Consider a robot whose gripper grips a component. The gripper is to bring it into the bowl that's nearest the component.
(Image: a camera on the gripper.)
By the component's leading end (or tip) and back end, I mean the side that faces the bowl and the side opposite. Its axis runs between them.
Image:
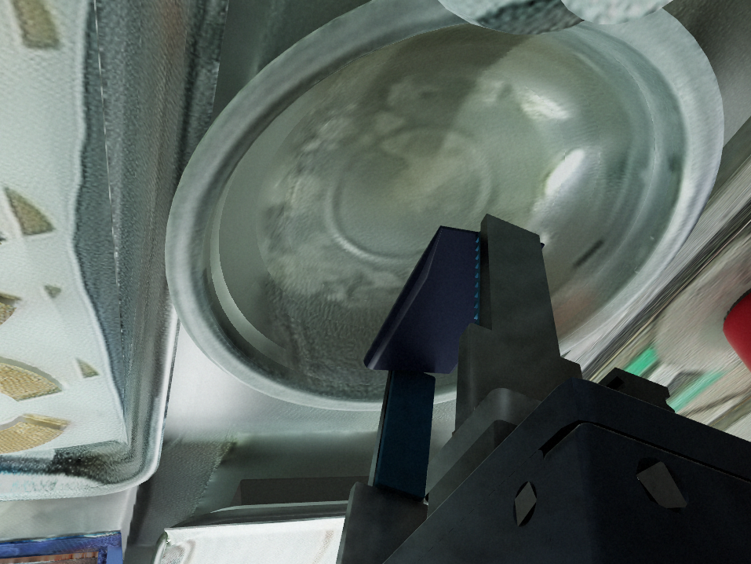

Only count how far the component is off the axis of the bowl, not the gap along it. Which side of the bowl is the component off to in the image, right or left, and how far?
Left, 10.1 mm
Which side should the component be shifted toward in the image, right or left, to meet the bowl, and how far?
Right, 10.1 mm
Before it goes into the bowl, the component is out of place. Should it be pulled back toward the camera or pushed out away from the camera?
Pushed out
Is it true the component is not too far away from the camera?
Yes
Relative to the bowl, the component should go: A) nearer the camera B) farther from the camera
B
